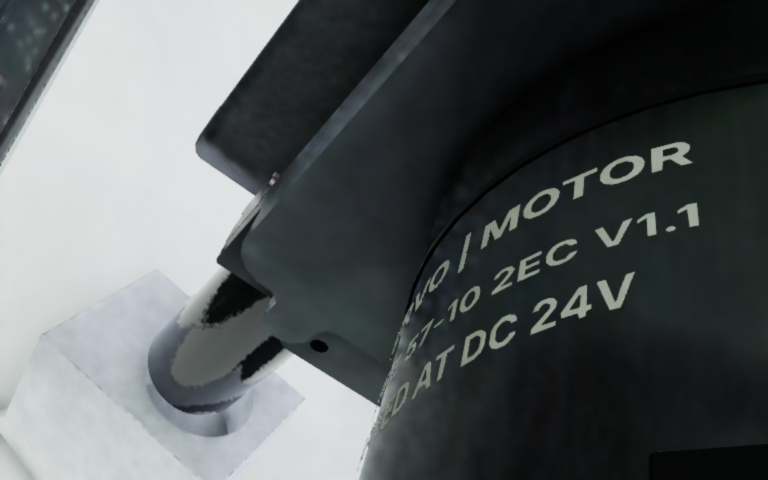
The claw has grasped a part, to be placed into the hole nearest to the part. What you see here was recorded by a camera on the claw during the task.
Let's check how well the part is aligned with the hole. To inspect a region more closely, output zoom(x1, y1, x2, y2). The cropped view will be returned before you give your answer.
zoom(50, 170, 360, 480)
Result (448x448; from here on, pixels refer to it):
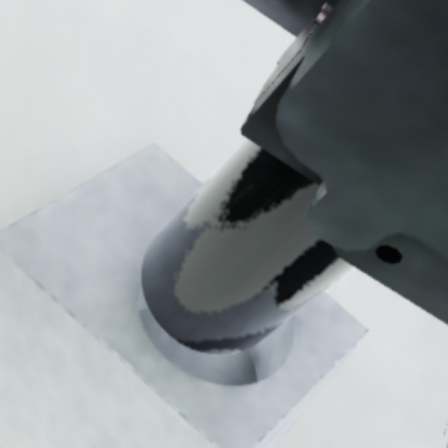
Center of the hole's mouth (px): [218, 315]
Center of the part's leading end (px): [210, 285]
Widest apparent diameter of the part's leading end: 147 px
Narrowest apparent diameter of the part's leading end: 130 px
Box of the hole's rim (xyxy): [138, 251, 293, 385]
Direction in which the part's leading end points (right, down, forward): [-0.56, 0.48, 0.68]
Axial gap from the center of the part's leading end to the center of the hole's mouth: 6.5 mm
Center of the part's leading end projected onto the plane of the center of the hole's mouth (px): [200, 302]
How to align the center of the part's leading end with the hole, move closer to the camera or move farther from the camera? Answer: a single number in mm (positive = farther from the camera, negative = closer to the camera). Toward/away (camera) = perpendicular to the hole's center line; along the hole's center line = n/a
-0.8
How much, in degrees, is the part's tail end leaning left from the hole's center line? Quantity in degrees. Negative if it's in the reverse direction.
-9
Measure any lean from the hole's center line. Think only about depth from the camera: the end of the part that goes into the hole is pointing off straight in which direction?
Away from the camera
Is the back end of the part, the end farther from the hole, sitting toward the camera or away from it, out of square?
Toward the camera
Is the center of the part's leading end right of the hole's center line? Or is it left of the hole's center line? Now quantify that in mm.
Left, 5.4 mm
